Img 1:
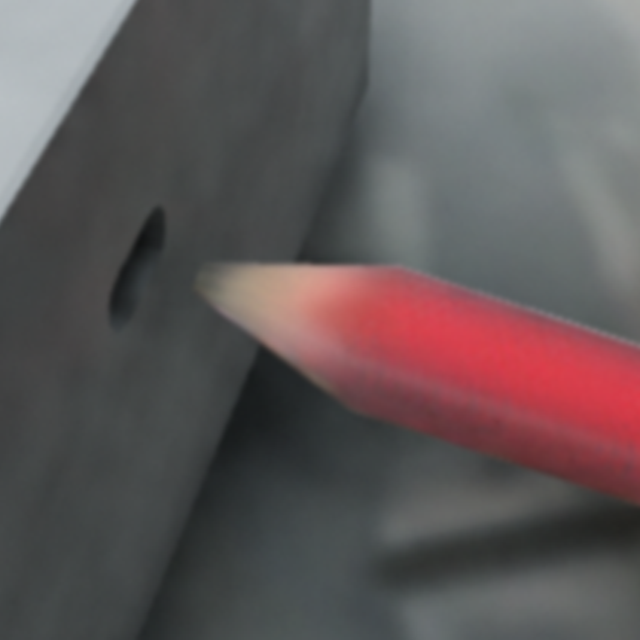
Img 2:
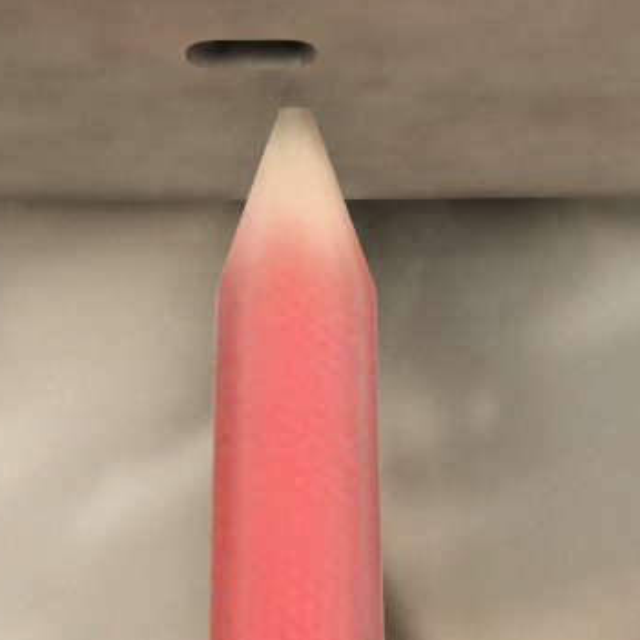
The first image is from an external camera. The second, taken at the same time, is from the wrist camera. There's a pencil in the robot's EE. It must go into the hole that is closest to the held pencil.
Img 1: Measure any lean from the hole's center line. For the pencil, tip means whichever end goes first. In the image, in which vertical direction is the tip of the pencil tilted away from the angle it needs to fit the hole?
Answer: Up

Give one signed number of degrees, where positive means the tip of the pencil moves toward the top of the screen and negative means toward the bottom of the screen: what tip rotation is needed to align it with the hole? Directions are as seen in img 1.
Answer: -4

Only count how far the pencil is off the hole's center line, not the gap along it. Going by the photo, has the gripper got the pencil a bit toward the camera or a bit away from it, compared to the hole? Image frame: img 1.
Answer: A bit away from the camera, 6 mm.

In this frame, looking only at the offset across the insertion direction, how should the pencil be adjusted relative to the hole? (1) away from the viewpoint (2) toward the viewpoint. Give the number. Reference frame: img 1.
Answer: 2

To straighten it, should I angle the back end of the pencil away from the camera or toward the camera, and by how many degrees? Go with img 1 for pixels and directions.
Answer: Toward the camera, 5 degrees

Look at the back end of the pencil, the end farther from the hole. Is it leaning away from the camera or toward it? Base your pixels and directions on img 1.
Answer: Away
